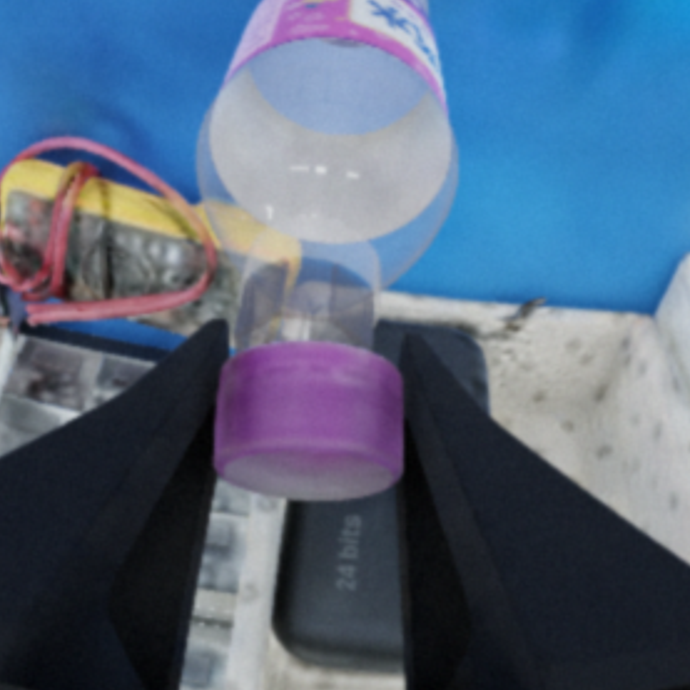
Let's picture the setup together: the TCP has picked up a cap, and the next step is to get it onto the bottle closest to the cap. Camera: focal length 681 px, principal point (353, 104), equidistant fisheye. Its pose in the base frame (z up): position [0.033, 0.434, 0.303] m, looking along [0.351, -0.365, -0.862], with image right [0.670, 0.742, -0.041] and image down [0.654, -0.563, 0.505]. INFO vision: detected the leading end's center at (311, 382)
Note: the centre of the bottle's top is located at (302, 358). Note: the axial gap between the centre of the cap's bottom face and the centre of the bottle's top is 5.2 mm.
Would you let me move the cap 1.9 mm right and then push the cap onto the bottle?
Not yet. That move goes the wrong way. Tilt the cap's rear end 3.7 deg left and 10.6 deg towards the camera, pivoting on its leading end. Shift the cap 1.9 mm left. Then guide it straight on.

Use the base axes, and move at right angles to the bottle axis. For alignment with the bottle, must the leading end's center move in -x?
yes

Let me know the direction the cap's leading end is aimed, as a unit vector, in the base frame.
[-0.17, 0.09, -0.98]

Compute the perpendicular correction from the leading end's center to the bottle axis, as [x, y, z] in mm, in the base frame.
[-1.2, -1.5, 0.0]

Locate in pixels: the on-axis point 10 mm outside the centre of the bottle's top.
(296, 405)

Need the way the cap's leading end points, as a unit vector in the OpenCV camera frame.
[0.00, -0.66, 0.75]

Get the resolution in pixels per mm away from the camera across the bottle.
3.5

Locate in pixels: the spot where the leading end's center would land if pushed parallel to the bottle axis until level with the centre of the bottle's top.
(313, 358)

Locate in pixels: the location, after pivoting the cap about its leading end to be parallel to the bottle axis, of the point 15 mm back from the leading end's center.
(302, 459)
